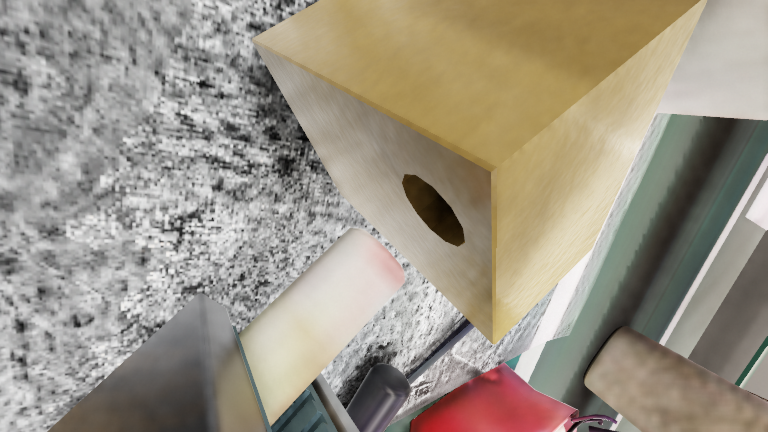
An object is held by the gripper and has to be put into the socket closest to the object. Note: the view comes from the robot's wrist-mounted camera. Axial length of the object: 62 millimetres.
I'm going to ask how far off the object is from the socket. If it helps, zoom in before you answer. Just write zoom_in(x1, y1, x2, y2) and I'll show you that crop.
zoom_in(130, 72, 490, 432)
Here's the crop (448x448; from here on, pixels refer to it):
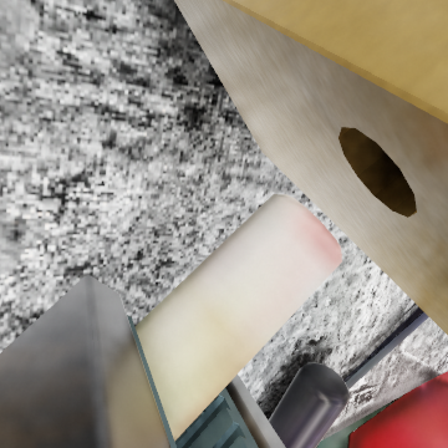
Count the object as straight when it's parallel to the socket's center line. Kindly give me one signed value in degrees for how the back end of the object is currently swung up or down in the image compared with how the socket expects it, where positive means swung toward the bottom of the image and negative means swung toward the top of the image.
+6°
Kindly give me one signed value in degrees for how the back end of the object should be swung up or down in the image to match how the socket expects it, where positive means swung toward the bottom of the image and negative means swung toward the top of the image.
-6°
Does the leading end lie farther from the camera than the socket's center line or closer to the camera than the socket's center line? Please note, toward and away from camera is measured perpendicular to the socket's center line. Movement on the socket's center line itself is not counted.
farther
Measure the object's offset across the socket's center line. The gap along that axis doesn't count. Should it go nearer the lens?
Yes
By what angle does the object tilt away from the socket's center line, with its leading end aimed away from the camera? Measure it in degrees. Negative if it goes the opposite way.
1
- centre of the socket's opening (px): (375, 172)
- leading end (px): (313, 222)
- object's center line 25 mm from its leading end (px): (165, 371)
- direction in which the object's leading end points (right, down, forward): [0.70, -0.68, 0.23]
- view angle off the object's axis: 82°
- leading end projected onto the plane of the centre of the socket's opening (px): (370, 175)
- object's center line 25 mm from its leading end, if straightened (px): (152, 353)
